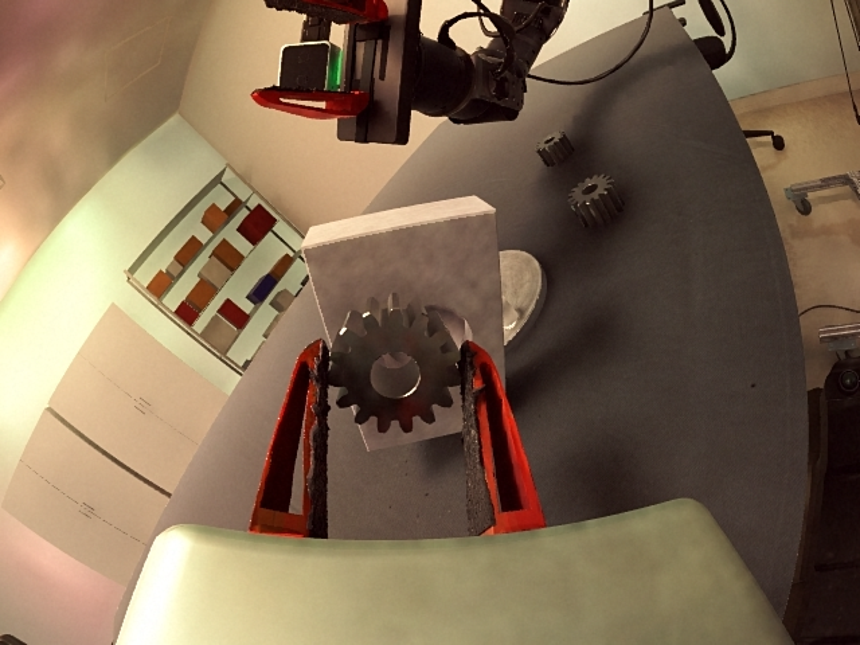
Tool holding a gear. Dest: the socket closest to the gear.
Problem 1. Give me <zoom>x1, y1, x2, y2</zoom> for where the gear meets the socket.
<zoom>210, 210, 550, 550</zoom>
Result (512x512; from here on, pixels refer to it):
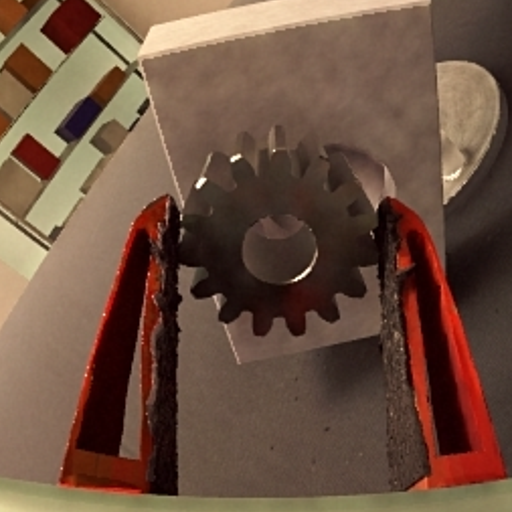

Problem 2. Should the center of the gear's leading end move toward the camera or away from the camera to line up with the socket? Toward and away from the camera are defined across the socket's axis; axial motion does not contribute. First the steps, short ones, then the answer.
Leading end at (276, 210), socket at (328, 206)
Gap along the axis ≈ 38.2 mm
Pushed straight in, it lands at (266, 141)
Its miss has a component of 77.8 px toward the camera
Scale that way ≈ 2.76 px/mm
Offset = 77.8 / 2.76 = 28.2 mm
Answer: away

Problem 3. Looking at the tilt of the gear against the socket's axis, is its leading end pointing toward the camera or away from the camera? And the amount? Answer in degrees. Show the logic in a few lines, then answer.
If it were straight, the gear would be seen about 33° from end-on
It's seen about 19° from end-on
Its tail end leans 33 - 19 = 14° toward the camera, so its leading end points away from the camera
Answer: 14° away

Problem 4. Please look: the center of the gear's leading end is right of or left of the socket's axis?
left
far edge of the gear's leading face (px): (296, 286)
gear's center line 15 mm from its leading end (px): (278, 232)
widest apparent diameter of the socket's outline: 138 px
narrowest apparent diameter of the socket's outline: 115 px
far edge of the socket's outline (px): (340, 259)
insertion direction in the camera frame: [-0.17, -0.48, 0.86]
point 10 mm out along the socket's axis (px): (333, 223)
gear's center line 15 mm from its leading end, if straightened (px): (282, 246)
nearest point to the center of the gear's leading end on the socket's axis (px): (351, 281)
